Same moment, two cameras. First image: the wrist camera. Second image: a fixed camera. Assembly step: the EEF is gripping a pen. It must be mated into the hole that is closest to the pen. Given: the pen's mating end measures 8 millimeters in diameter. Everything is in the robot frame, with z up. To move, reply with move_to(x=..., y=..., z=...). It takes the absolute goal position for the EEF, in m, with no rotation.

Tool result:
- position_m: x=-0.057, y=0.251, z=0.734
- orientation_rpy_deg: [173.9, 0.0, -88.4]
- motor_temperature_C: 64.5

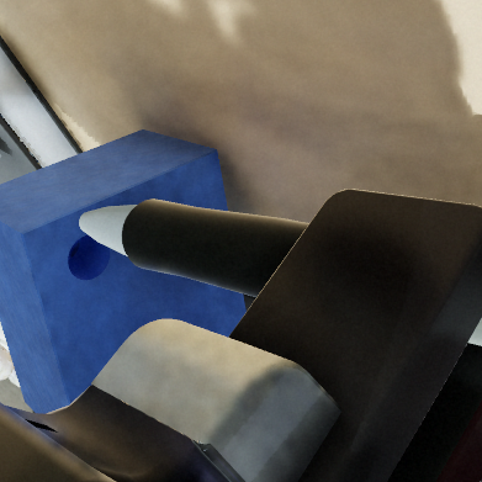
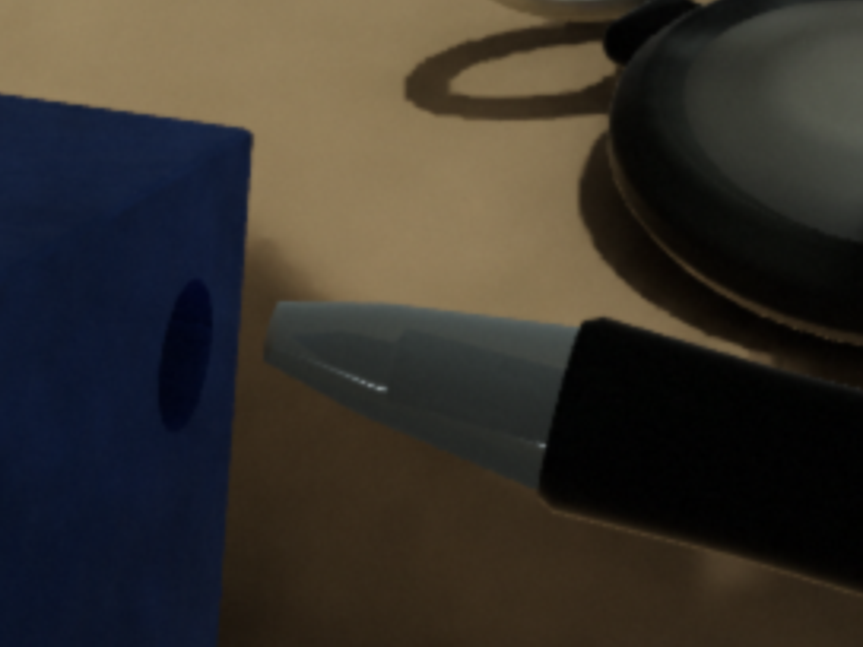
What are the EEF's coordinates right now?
x=-0.057, y=0.251, z=0.734
